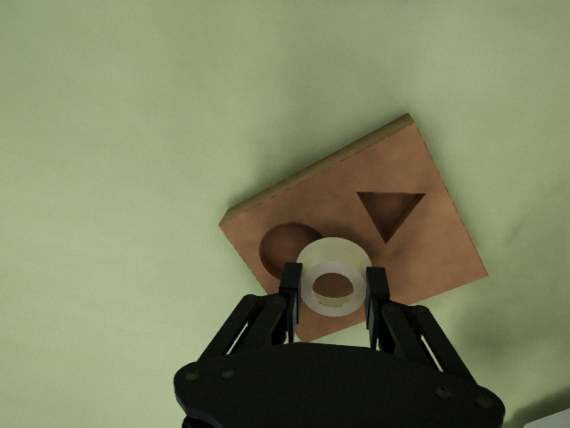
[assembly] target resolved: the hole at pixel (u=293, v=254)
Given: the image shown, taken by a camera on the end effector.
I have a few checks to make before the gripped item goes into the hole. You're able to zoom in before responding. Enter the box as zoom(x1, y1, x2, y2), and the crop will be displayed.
zoom(210, 168, 470, 428)
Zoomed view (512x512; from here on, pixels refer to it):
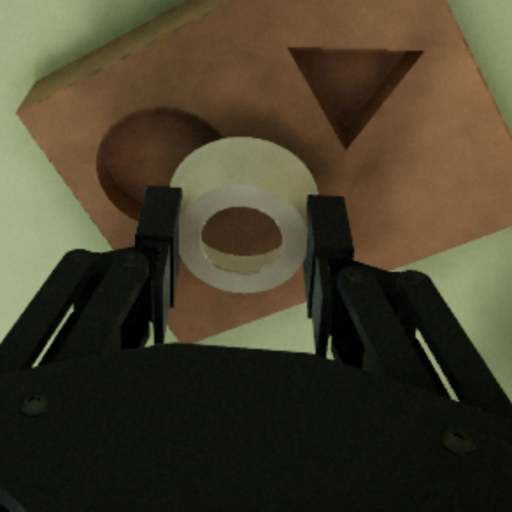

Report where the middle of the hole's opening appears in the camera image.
(164,170)

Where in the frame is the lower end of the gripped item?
(242,202)

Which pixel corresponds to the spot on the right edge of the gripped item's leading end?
(317,212)

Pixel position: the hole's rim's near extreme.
(171,108)

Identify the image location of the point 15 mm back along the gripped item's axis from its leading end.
(241,239)

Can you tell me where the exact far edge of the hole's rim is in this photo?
(158,227)

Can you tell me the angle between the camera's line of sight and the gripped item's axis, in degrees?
33 degrees

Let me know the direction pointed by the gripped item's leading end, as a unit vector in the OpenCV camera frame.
[0.13, -0.43, 0.90]

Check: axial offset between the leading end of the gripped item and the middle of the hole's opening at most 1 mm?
no

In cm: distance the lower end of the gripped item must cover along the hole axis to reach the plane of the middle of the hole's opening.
1.97 cm

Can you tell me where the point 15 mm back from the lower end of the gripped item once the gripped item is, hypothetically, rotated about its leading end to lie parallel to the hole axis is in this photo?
(240,239)

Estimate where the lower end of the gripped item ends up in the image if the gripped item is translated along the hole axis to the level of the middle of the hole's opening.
(244,160)

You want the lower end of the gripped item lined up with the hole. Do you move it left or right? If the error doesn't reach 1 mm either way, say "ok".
left

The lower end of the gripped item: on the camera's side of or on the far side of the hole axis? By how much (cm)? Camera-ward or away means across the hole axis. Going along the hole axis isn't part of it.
camera's side, 0.64 cm

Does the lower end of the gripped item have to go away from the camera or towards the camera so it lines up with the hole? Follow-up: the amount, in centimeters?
away, 0.64 cm

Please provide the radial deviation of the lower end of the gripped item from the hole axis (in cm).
2.15 cm
